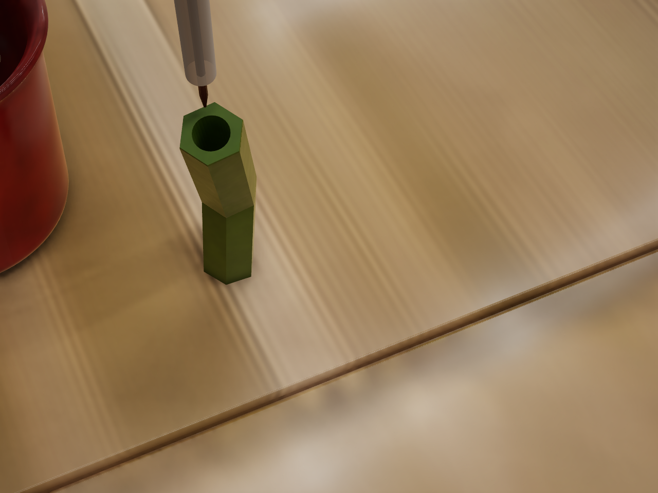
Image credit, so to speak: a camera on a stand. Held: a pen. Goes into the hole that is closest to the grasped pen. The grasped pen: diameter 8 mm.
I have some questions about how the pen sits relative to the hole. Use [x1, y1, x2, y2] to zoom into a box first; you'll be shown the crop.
[130, 50, 280, 200]
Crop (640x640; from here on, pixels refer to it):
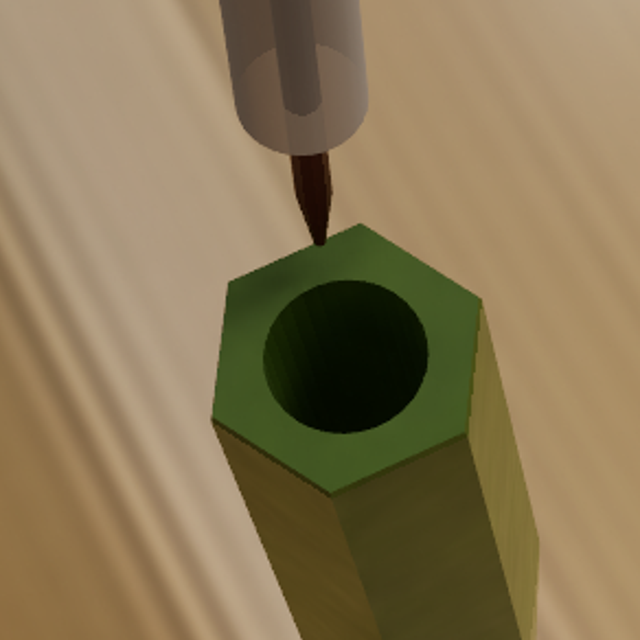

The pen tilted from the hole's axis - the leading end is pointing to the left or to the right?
left

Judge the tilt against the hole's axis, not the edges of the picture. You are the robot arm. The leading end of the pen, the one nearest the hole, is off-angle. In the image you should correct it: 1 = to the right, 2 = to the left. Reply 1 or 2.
1

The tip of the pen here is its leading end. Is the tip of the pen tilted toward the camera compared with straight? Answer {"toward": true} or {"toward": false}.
{"toward": true}

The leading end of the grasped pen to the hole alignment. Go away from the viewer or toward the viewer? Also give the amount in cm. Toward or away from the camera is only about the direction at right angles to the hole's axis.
0.7 cm toward

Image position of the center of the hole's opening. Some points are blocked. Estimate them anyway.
(345, 356)

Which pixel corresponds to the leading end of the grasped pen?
(319, 241)

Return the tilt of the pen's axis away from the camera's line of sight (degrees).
32

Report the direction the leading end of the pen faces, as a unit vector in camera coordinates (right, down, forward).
[-0.05, 0.40, 0.91]

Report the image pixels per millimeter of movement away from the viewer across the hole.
14.5

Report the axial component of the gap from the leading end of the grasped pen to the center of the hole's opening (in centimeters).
0.3

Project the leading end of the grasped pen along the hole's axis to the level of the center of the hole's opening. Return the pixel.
(325, 258)

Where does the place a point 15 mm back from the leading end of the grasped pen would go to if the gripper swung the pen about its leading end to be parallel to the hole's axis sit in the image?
(286, 136)
